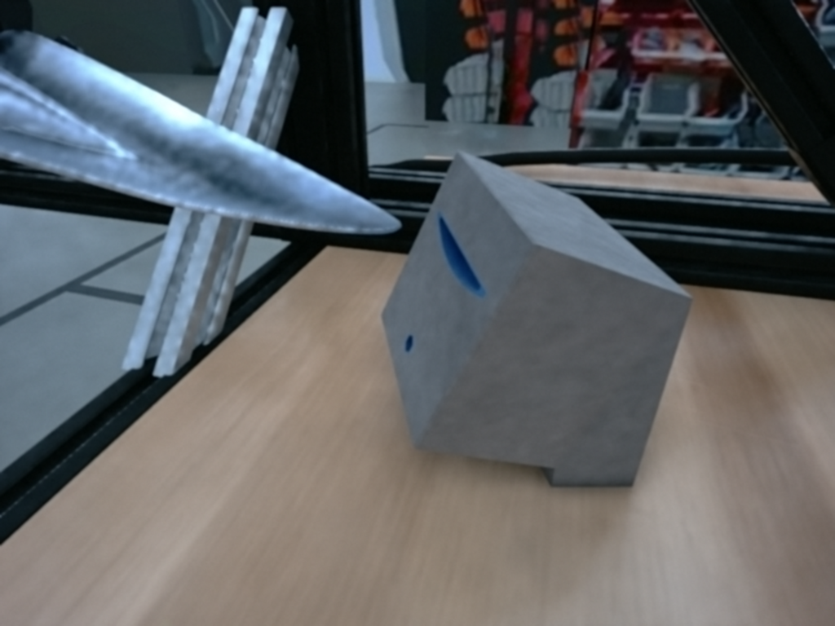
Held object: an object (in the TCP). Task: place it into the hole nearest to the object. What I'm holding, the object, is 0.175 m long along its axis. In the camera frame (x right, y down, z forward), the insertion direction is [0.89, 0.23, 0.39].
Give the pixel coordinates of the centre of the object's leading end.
(400, 225)
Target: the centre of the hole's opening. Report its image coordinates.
(454, 255)
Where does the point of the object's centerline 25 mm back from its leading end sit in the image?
(277, 190)
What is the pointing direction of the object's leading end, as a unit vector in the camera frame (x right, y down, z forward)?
[0.87, 0.17, 0.46]
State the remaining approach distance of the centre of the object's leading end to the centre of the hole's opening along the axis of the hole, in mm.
14 mm
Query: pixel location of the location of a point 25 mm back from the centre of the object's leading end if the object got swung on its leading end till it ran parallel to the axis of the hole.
(277, 185)
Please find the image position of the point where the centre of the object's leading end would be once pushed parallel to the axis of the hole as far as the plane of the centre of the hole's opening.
(461, 244)
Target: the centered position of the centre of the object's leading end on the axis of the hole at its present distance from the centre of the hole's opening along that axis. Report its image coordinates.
(394, 237)
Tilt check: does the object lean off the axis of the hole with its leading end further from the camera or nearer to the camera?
Further
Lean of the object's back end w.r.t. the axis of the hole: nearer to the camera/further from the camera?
Nearer
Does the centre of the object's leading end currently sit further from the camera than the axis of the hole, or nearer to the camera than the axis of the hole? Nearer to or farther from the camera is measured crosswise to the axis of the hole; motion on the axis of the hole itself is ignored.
Nearer
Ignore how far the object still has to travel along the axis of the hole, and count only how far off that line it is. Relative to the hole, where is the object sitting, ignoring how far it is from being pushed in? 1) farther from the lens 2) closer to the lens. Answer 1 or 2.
2
